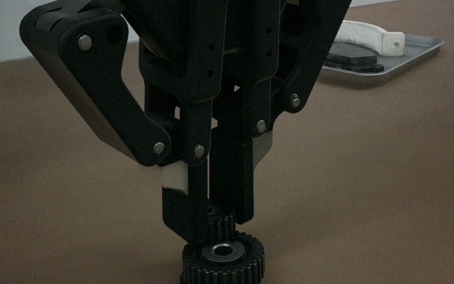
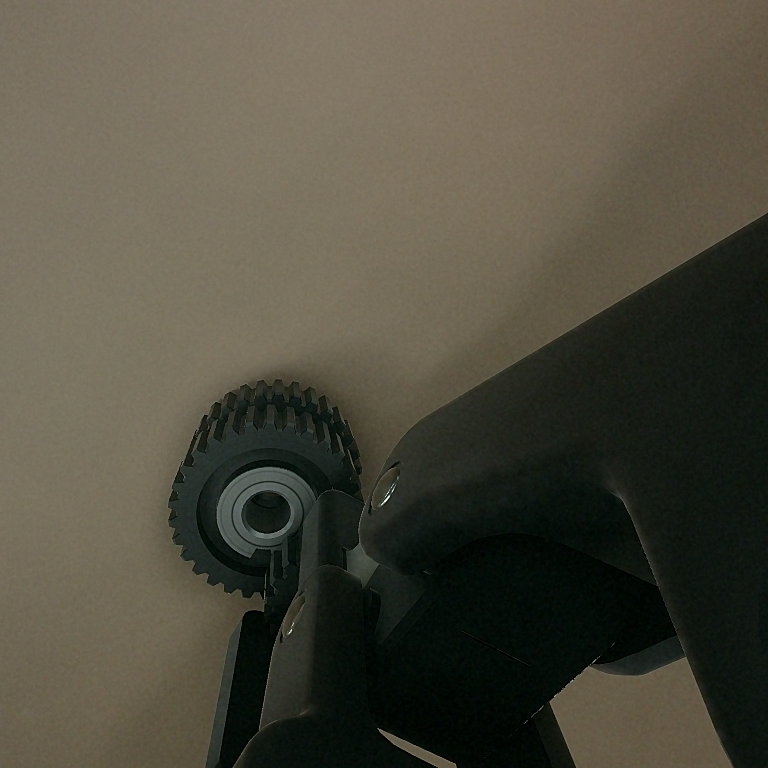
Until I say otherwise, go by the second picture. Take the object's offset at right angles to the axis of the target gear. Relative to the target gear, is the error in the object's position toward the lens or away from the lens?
Away from the lens
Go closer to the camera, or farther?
Closer.
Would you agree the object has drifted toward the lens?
No
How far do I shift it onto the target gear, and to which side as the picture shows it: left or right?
9.8 mm to the left
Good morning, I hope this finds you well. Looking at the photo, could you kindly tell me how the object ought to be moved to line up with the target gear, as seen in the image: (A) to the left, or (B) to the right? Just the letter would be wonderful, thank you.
A
